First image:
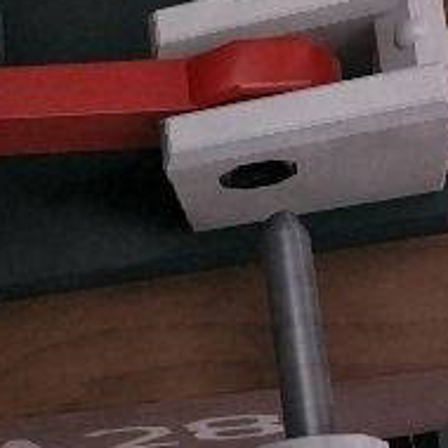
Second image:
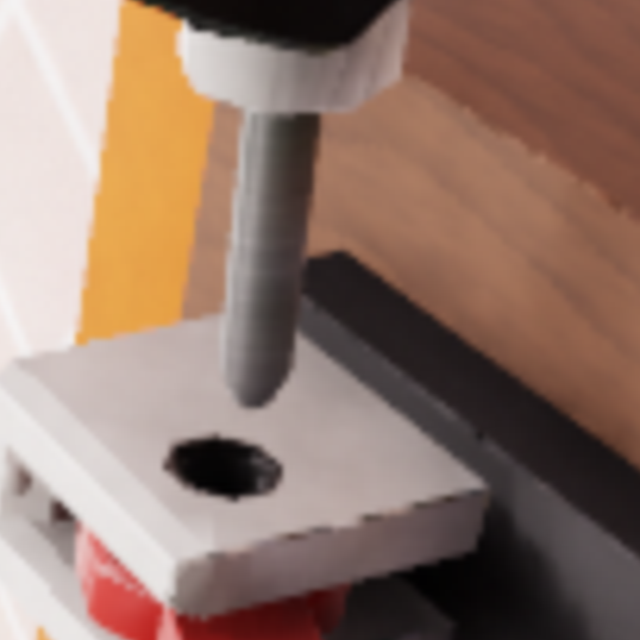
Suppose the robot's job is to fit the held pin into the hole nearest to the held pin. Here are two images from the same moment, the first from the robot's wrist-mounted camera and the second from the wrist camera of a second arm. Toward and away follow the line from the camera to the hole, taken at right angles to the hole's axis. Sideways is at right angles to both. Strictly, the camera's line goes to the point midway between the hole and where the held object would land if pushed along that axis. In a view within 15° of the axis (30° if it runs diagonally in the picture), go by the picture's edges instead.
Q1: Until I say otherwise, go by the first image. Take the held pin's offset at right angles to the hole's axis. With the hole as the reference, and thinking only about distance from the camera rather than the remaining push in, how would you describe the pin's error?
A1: Further from the camera than the target

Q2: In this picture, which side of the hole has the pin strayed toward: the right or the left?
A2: It has strayed toward the right.

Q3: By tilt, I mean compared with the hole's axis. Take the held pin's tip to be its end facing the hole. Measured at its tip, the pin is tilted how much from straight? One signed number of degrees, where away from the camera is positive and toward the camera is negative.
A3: +4°
